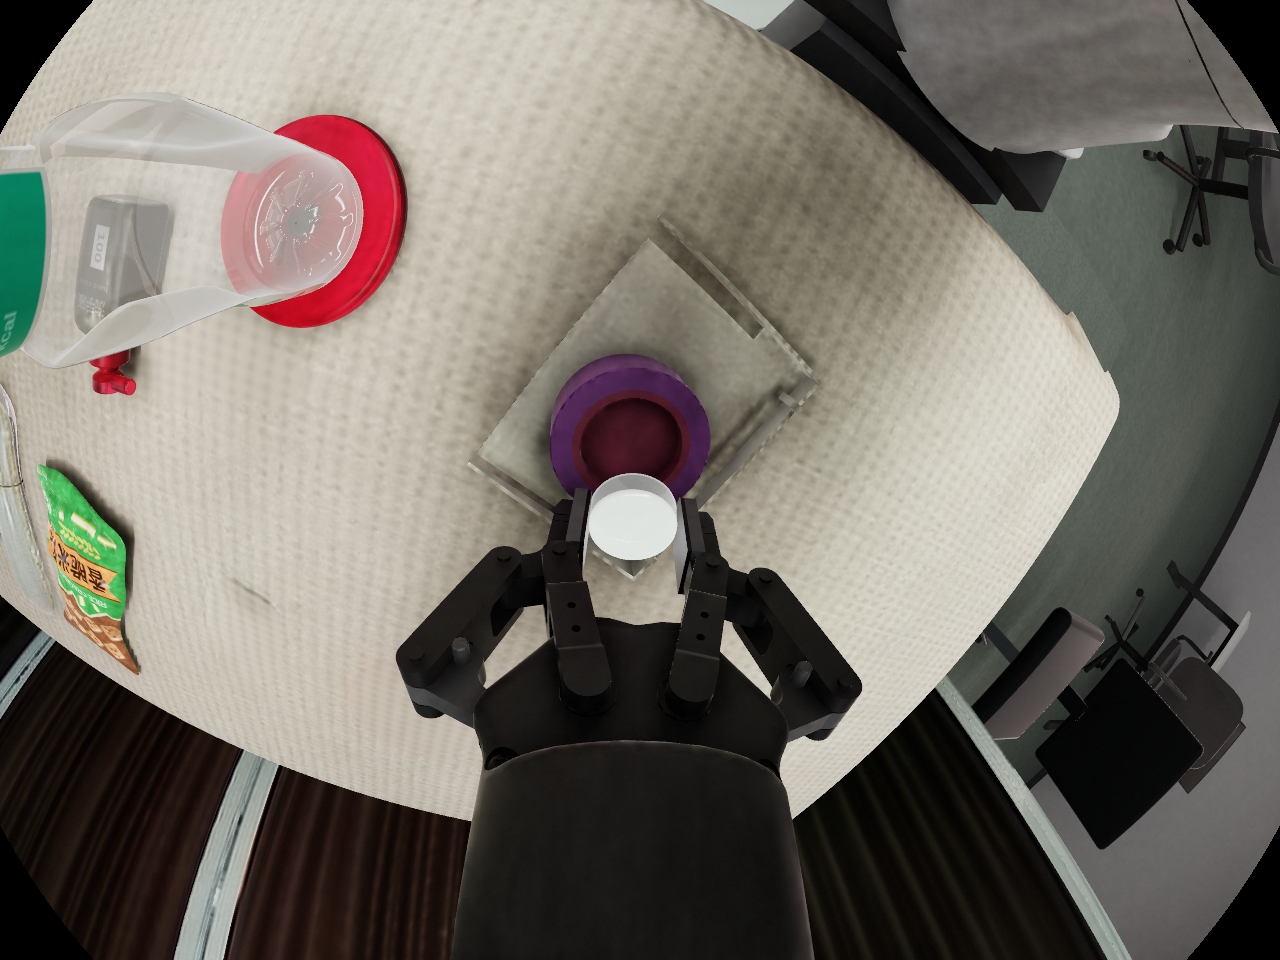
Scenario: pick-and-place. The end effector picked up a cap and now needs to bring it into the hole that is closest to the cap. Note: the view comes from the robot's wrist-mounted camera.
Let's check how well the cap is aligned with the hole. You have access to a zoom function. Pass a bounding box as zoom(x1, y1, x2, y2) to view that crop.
zoom(450, 360, 730, 640)
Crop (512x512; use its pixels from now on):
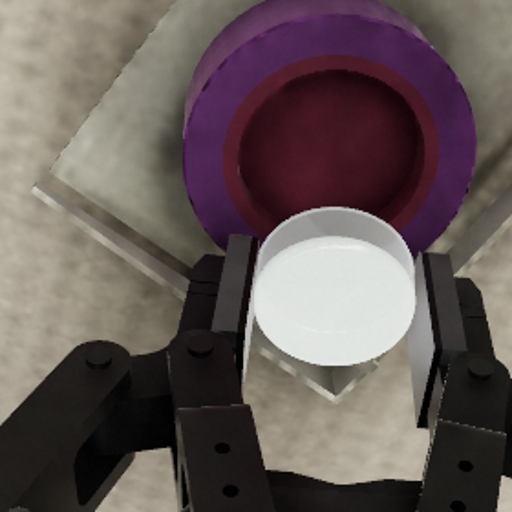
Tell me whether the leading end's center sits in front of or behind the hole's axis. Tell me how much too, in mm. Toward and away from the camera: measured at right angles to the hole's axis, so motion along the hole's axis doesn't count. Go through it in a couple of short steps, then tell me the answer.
Leading end at [334, 273], hole at [332, 160]
Gap along the axis ≈ 4.5 mm
Pushed straight in, it lands at [332, 264]
Its miss has a component of 99.9 px away from the viewer
Scale that way ≈ 3.81 px/mm
Offset = 99.9 / 3.81 = 26.2 mm
=> 26.2 mm behind
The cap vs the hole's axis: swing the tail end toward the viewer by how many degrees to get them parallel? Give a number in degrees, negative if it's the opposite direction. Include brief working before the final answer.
If it were straight, the cap would be seen about 31° from end-on
It's seen about 36° from end-on
Its tail end leans 36 - 31 = 5° away from the viewer, so its leading end points toward the viewer
=> +5
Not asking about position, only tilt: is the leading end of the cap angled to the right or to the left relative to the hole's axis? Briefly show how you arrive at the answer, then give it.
Leading end at [334, 273]
10 mm back along its center line: [334, 299]
If it were straight, that would be at [340, 295]
The difference has a component of 7.4 px to the left
At about 4.41 px/mm, that's 7.4 / 4.41 = 1.7 mm
Its tail end leans asin(1.7 / 10) = 10° that way, so its leading end points to the right
=> right
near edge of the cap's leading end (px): [314, 208]
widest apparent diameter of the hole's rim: 189 px
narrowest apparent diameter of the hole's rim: 172 px
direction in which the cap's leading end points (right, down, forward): [0.00, -0.55, 0.84]
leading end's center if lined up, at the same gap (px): [335, 168]
